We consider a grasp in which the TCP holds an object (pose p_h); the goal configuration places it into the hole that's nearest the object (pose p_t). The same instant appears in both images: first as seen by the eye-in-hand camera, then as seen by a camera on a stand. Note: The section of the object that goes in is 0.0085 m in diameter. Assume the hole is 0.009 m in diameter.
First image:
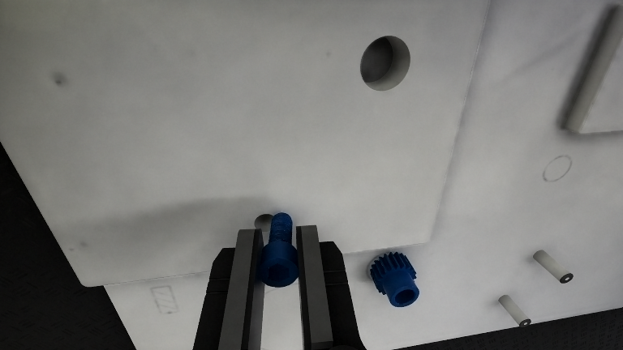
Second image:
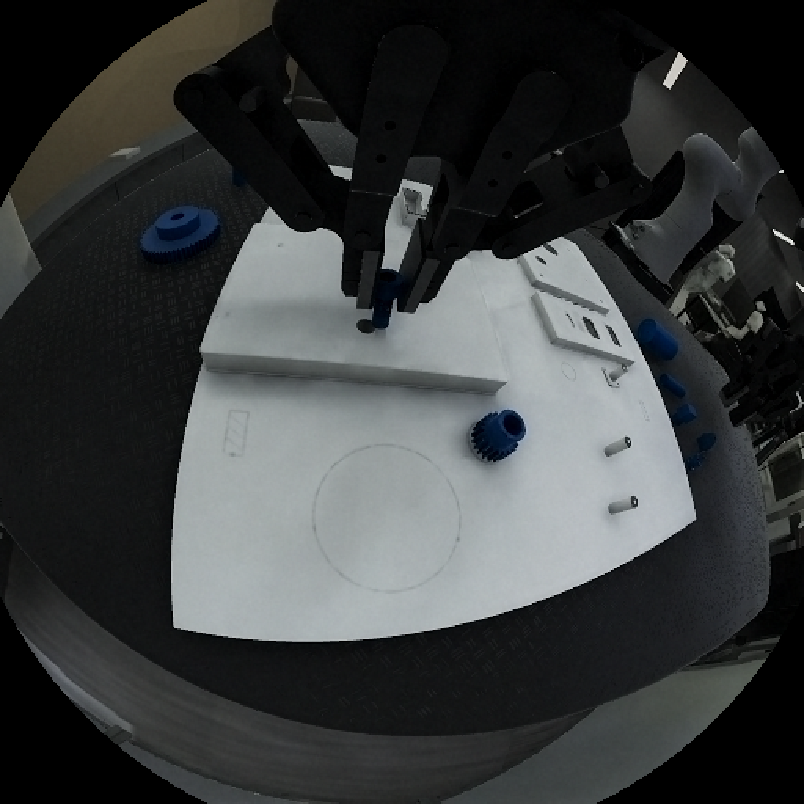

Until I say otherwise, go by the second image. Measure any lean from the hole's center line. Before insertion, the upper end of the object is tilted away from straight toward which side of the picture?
Left
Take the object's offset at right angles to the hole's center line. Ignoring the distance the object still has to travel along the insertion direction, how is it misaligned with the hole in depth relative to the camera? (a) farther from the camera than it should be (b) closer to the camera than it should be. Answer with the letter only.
a
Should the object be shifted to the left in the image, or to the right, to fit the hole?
It should be shifted to the left.
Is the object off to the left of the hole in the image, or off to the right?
It's off to the right.
